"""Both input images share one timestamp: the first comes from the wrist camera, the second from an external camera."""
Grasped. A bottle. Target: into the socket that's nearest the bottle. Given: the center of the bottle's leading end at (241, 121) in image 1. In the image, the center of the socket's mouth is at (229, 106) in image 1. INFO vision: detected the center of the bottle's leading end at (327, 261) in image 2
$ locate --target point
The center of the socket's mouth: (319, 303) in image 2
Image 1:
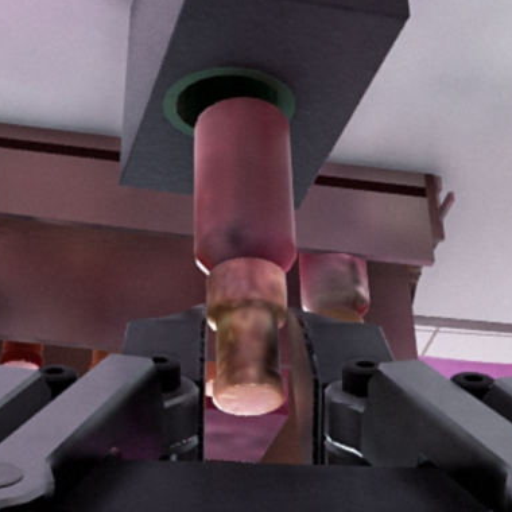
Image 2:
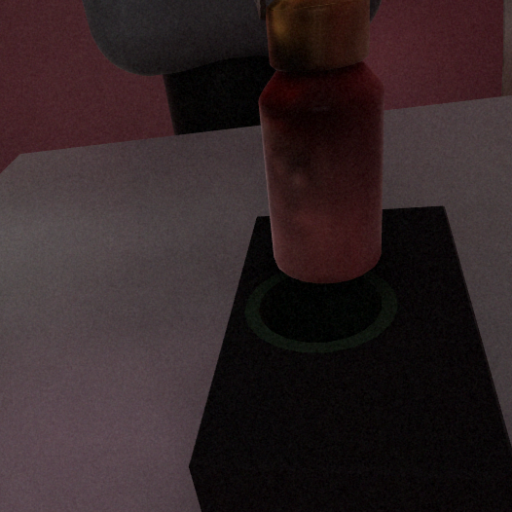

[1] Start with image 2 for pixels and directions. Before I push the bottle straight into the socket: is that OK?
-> No. Move the bottle 2 mm left and 4 mm towards the camera. Then guide it straight in.
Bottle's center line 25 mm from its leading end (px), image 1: (245, 230)
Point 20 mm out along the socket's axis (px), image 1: (229, 191)
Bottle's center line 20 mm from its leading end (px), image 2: (323, 155)
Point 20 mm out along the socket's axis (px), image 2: (312, 204)
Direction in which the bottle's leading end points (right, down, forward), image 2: [0.14, 0.82, 0.55]
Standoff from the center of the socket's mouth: 6 mm
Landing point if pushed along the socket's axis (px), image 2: (328, 289)
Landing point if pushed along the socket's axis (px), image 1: (241, 95)
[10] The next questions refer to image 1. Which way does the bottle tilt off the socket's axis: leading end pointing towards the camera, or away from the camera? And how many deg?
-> 1 degree away
